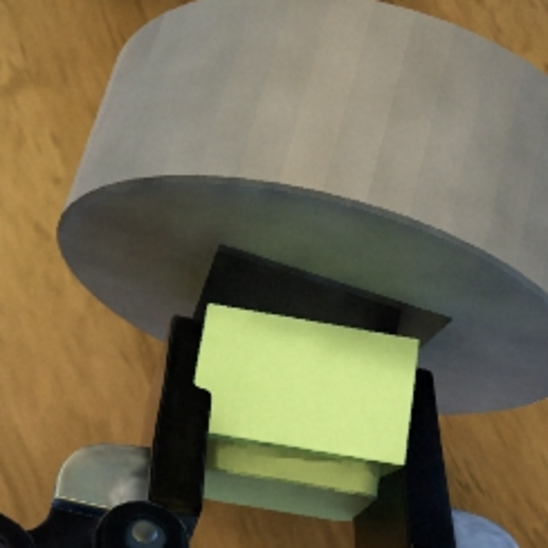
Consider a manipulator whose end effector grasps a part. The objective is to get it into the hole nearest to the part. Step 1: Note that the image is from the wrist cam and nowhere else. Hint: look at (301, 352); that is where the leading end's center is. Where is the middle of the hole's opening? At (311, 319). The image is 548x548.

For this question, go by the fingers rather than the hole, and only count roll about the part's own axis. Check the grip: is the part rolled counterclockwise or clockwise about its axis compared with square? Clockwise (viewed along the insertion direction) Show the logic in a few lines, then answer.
Across its leading end, its midline runs from (204, 335) to (398, 368)
Square in the fingers, that would run from (205, 331) to (394, 372)
So it's rolled about 8° counterclockwise
=> Counterclockwise
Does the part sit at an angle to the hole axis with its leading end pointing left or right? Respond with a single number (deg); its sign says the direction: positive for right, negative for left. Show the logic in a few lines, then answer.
Leading end at (301, 352)
20 mm back along its center line: (283, 473)
If it were straight, that would be at (270, 469)
The difference has a component of 14.1 px right
At about 6.43 px/mm, that's 14.1 / 6.43 = 2.2 mm
Its rear end leans asin(2.2 / 20) = 6° that way, so its leading end points left
=> -6
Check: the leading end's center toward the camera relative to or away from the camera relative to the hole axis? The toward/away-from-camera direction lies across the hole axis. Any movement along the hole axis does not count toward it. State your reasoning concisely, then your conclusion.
Leading end at (301, 352), hole at (311, 319)
Gap along the axis ≈ 6.8 mm
Pushed straight in, it lands at (312, 313)
Its miss has a component of 5.3 px toward the camera
Scale that way ≈ 2.18 px/mm
Offset = 5.3 / 2.18 = 2.4 mm
=> Toward
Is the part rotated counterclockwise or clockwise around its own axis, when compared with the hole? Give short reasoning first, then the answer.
Across its leading end, its midline runs from (204, 335) to (398, 368)
Matched to the hole, that would run from (205, 332) to (396, 371)
So it's rolled about 5° counterclockwise
=> Counterclockwise
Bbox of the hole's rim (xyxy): [191, 243, 454, 380]
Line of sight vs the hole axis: 69°
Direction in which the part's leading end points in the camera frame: [0.15, -0.95, 0.28]
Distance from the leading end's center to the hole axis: 2.4 mm
